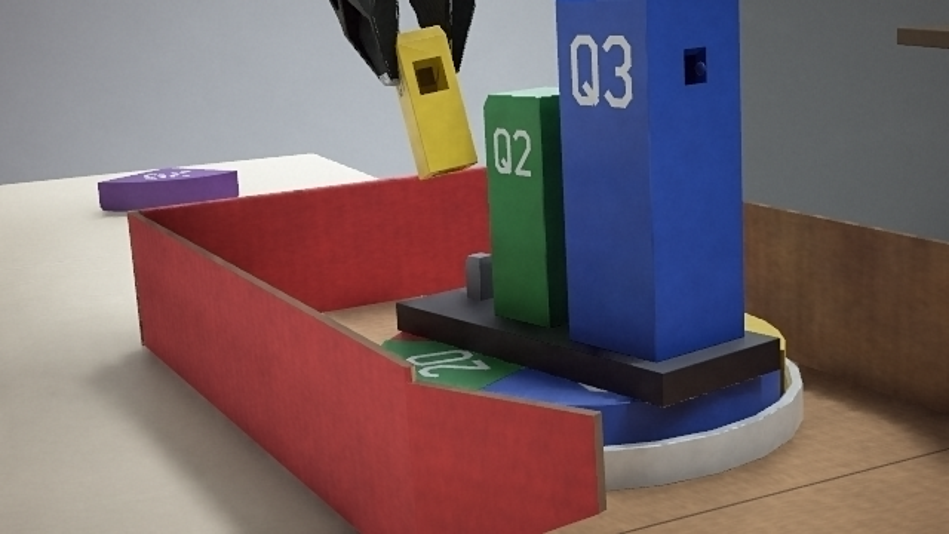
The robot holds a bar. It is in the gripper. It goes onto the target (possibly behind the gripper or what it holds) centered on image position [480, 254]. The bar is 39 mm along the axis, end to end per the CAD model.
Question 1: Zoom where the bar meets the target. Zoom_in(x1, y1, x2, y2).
zoom_in(260, 0, 540, 280)
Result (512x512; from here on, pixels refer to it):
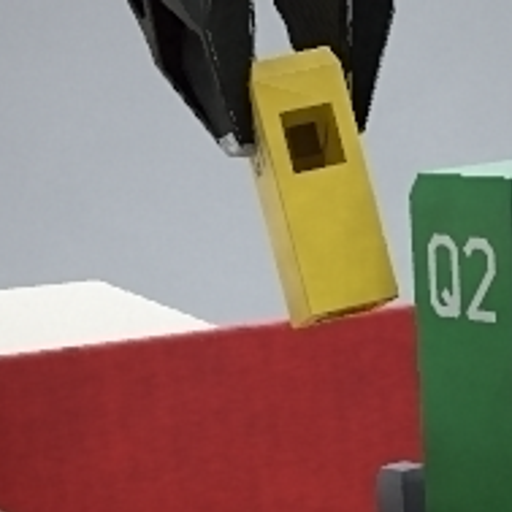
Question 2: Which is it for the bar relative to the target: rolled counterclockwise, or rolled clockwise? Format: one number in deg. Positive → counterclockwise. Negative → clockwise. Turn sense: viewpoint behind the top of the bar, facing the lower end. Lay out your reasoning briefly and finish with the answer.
Across its lower end, its midline runs from (301, 323) to (389, 302)
Matched to the target, that would run from (308, 320) to (382, 306)
So it's rolled about 22° clockwise
Answer: -22
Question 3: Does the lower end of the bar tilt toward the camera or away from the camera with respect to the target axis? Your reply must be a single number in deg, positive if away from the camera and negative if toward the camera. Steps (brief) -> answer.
If it were straight, the bar would be seen about 82° from end-on
It's seen about 95° from end-on
Its top leans 95 - 82 = 13° away from the camera, so its lower end points toward the camera
Answer: -13
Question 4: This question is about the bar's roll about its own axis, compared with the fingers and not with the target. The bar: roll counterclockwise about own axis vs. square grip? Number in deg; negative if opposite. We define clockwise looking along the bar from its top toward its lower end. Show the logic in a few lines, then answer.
Across its lower end, its midline runs from (301, 323) to (389, 302)
Square in the fingers, that would run from (304, 321) to (386, 304)
So it's rolled about 13° clockwise
Answer: -13
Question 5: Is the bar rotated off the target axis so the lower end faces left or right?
Right
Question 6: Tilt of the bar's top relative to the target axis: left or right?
Left
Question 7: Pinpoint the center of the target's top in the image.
(403, 465)
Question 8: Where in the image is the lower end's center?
(345, 313)
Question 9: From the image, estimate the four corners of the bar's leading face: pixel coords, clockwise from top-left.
(292, 329), (311, 317), (400, 296), (379, 309)
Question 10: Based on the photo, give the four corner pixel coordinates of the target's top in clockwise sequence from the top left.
(376, 466), (406, 460), (430, 464), (400, 471)
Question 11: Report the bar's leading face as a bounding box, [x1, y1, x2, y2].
[292, 296, 400, 329]
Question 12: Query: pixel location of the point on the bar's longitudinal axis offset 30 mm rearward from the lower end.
(296, 119)
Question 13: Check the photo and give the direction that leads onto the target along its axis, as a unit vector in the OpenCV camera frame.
[0.06, 0.98, 0.21]
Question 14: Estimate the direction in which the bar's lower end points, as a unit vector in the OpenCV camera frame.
[0.25, 0.97, -0.01]
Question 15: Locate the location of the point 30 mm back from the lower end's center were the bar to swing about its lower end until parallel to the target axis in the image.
(333, 111)
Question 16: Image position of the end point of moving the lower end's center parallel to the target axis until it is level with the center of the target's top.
(355, 468)
